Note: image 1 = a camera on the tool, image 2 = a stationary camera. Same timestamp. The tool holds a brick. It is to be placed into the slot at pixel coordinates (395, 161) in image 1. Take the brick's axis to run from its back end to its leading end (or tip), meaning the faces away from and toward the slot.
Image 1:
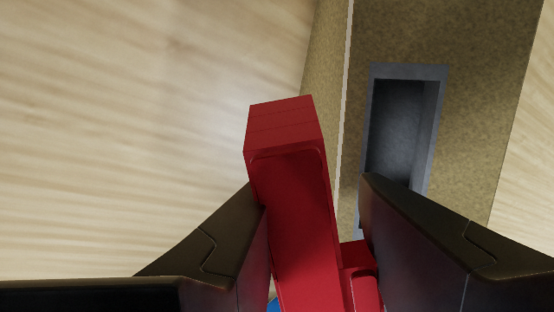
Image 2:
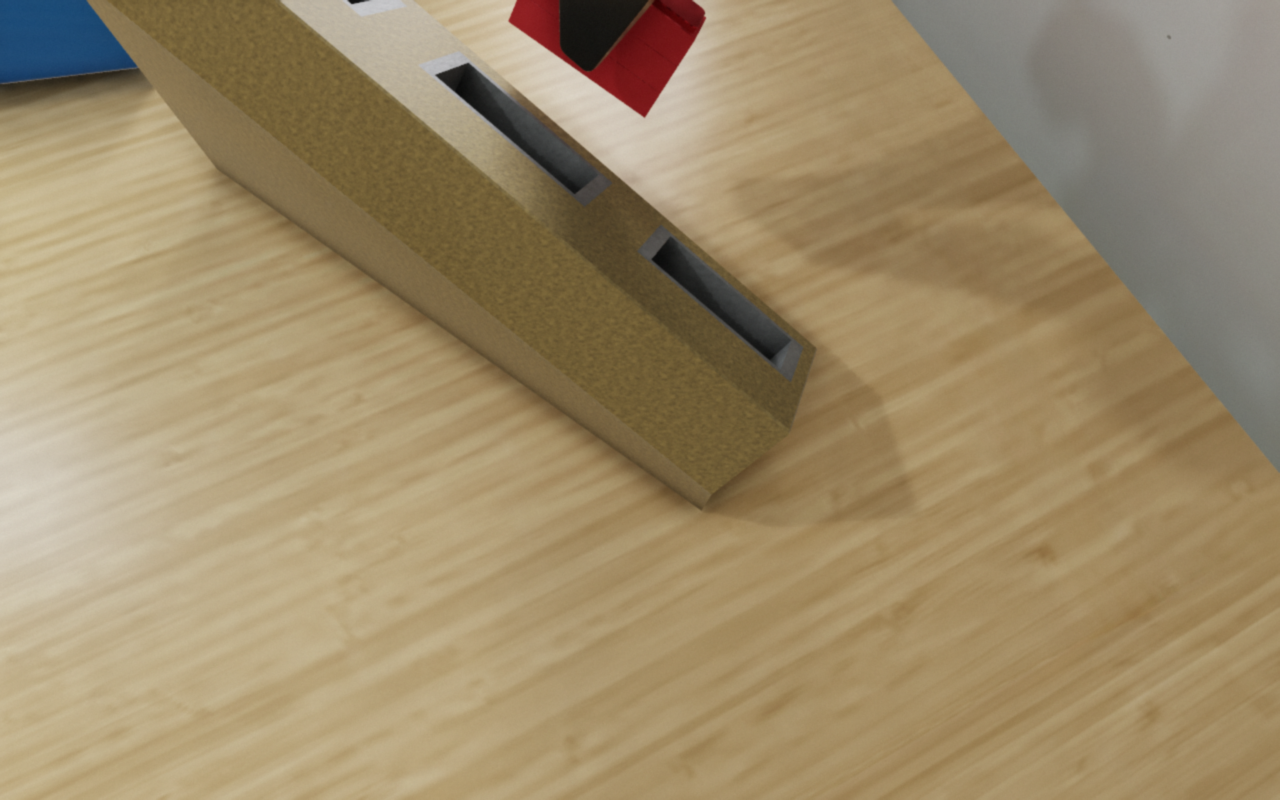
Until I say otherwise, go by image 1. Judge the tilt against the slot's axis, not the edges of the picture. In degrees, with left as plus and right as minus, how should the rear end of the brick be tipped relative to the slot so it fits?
+7°
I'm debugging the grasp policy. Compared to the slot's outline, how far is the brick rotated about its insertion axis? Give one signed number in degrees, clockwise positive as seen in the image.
-11°
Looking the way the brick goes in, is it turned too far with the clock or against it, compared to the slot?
Against it
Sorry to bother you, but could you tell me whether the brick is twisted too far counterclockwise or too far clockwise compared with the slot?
Counterclockwise
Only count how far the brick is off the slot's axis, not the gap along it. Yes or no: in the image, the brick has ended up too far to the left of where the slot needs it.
Yes
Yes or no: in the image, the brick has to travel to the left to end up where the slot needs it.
No
